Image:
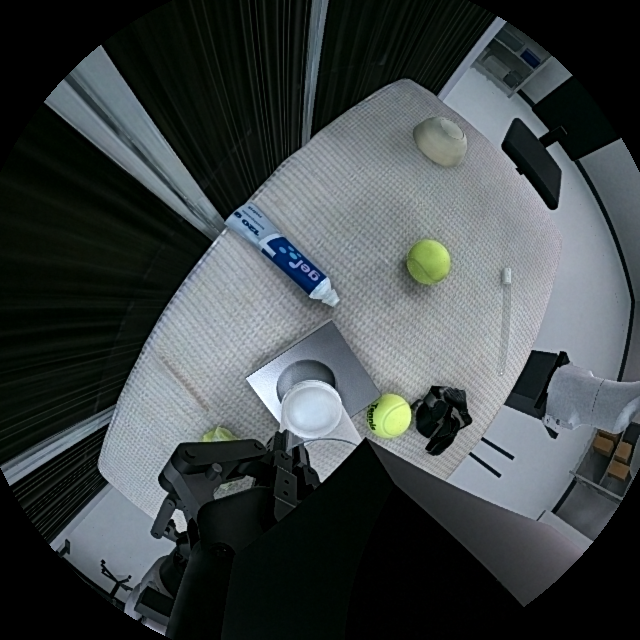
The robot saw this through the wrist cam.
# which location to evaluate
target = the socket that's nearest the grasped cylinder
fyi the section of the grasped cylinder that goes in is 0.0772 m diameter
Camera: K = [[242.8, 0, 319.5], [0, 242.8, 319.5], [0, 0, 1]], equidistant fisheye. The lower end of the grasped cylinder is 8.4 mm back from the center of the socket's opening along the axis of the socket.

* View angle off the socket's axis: 18 degrees
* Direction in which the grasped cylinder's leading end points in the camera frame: [-0.10, -0.04, 0.99]
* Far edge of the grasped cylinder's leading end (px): [316, 434]
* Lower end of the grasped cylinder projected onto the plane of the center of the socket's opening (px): [311, 406]
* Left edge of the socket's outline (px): [276, 394]
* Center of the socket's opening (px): [307, 389]

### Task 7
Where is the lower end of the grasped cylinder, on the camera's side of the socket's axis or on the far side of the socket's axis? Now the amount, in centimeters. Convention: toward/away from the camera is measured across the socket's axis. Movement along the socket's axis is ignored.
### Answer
Far side, 2.31 cm

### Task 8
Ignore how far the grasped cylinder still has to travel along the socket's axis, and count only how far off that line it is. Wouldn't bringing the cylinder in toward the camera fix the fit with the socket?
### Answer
Yes
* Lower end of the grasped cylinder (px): [311, 408]
